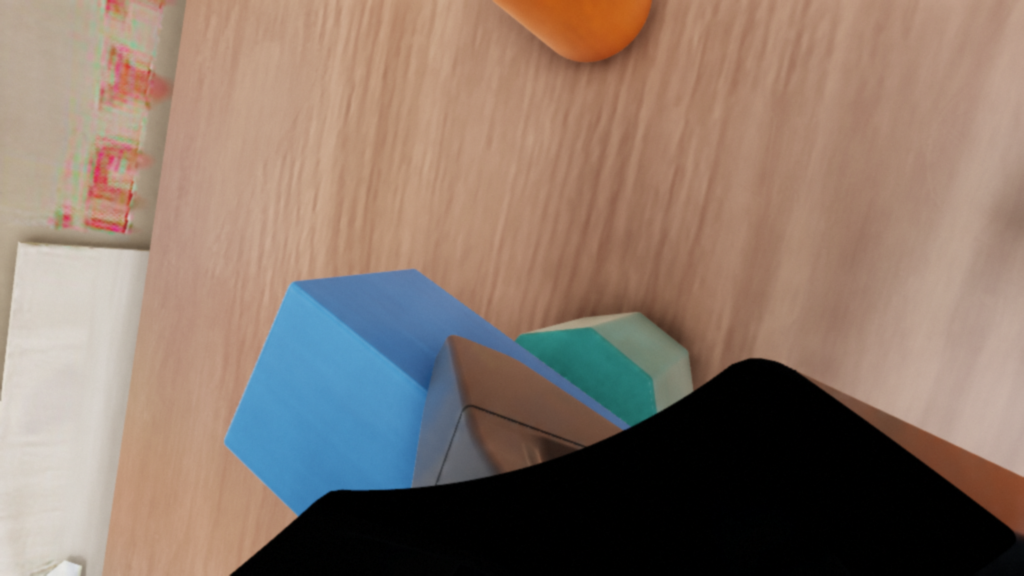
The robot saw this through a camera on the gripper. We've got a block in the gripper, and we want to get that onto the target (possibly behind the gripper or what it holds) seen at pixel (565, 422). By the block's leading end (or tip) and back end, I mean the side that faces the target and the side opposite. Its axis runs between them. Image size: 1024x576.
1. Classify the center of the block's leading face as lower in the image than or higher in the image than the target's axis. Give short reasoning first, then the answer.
Leading end at (512, 437), target at (565, 422)
Gap along the axis ≈ 21.1 mm
Pushed straight on, it lands at (556, 410)
Its miss has a component of 10.8 px up in the image
Scale that way ≈ 5.23 px/mm
Offset = 10.8 / 5.23 = 2.1 mm
Final answer: Higher

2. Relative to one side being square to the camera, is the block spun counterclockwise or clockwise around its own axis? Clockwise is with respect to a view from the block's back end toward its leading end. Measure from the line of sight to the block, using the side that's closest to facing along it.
Counterclockwise

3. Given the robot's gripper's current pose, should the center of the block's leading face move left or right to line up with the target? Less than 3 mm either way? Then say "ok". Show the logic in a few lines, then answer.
Leading end at (512, 437), target at (565, 422)
Gap along the axis ≈ 21.1 mm
Pushed straight on, it lands at (556, 410)
Its miss has a component of 8.4 px left
Scale that way ≈ 5.02 px/mm
Offset = 8.4 / 5.02 = 1.7 mm
Final answer: ok

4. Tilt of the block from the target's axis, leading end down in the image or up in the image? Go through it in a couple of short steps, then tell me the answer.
Leading end at (512, 437)
10 mm back along its center line: (482, 456)
If it were straight, that would be at (485, 453)
The difference has a component of 3.1 px down in the image
At about 6.67 px/mm, that's 3.1 / 6.67 = 0.5 mm
Its back end leans asin(0.5 / 10) = 3° that way, so its leading end points up in the image
Final answer: Up

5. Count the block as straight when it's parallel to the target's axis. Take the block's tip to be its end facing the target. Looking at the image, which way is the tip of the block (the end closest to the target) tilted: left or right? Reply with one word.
right

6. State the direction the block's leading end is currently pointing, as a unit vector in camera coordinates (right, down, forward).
[0.44, -0.09, 0.89]
